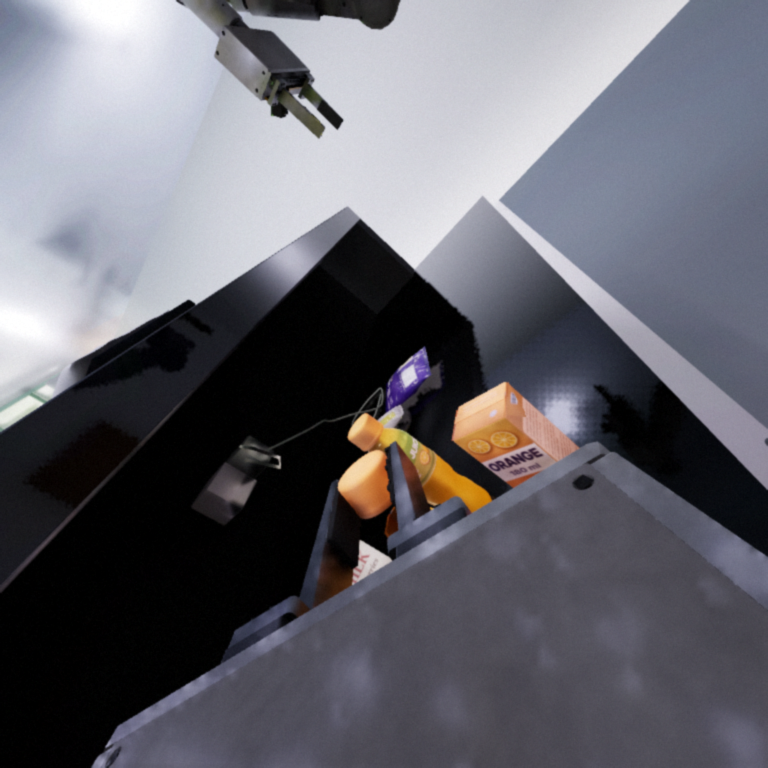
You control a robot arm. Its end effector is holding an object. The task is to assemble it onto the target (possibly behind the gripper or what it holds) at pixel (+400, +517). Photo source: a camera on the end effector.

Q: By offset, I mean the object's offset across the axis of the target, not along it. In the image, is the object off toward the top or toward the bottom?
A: Top
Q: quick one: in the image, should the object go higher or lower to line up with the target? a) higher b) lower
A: b
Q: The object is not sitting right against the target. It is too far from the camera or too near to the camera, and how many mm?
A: Too far from the camera, by 5.0 mm.
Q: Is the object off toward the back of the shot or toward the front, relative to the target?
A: Toward the back
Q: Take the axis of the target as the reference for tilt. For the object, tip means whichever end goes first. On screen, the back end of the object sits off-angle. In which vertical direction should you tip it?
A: Down
